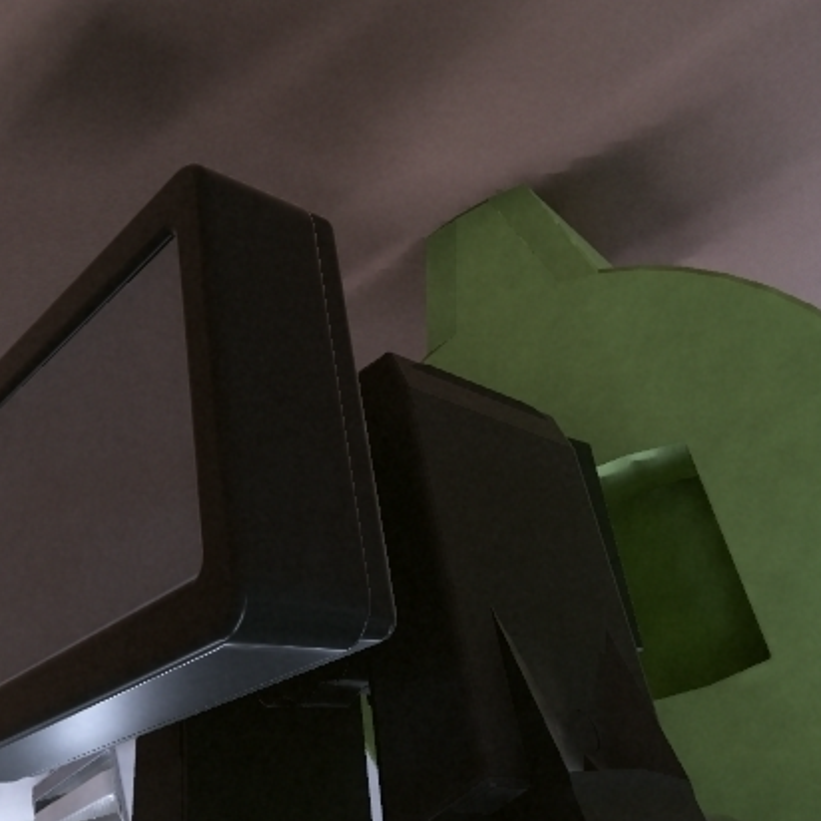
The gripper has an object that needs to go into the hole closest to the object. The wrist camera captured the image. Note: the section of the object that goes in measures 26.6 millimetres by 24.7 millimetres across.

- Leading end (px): (519, 580)
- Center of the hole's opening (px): (604, 587)
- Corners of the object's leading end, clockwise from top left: (420, 524), (591, 442), (646, 650), (453, 708)
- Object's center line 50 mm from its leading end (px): (129, 523)
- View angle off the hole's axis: 18°
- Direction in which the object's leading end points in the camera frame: [0.76, 0.18, 0.63]
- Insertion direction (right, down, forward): [0.54, 0.14, 0.83]
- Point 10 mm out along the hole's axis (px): (575, 585)
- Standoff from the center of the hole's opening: 7.7 mm
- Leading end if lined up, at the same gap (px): (582, 585)
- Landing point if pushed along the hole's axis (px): (544, 581)
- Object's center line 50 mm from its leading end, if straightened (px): (252, 562)
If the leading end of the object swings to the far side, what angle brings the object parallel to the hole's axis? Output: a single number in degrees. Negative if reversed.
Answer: +17
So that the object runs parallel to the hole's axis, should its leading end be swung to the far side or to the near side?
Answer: Far side
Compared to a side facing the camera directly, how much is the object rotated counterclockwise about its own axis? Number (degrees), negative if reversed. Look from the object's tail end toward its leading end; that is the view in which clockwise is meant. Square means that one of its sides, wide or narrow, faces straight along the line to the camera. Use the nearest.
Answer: +24
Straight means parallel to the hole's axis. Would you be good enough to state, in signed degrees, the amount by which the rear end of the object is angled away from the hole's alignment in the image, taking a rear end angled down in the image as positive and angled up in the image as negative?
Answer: -3°
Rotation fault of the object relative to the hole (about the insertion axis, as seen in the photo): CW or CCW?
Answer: CW
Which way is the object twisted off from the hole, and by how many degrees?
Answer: Clockwise, 2°
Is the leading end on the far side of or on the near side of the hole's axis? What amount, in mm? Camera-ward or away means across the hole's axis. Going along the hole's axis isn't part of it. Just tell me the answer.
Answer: Far side, 7.3 mm
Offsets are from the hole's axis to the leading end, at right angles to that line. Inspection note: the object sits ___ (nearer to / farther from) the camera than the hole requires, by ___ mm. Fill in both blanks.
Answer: Farther from, 7.3 mm
